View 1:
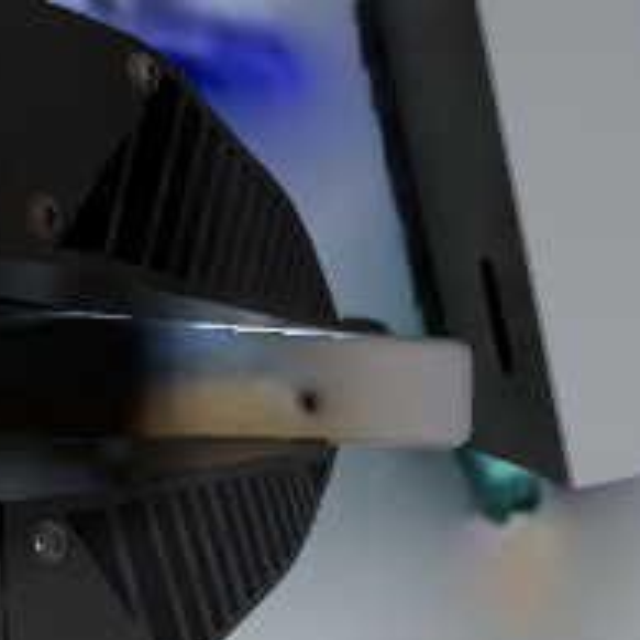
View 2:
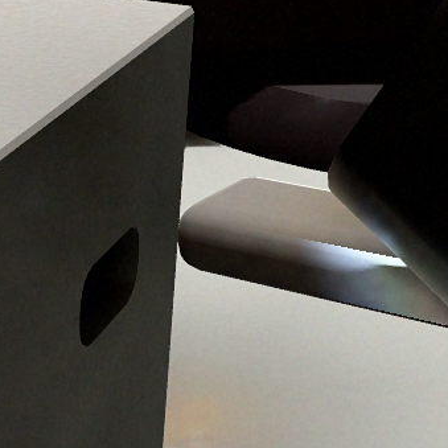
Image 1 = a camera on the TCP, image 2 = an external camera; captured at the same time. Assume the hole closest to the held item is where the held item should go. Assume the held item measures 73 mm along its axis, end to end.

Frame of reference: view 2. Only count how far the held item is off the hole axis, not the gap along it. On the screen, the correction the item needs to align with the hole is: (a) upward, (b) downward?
(b) downward

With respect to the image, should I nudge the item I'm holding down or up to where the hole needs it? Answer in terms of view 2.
down

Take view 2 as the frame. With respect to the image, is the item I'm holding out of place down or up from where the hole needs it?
up

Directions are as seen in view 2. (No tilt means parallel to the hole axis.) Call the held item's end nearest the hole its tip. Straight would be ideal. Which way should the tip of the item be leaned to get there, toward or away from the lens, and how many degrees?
Toward the lens, 14°

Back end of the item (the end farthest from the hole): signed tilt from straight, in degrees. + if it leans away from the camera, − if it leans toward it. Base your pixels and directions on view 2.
-14°

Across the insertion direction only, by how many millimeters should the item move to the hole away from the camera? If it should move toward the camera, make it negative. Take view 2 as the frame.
-6.6 mm
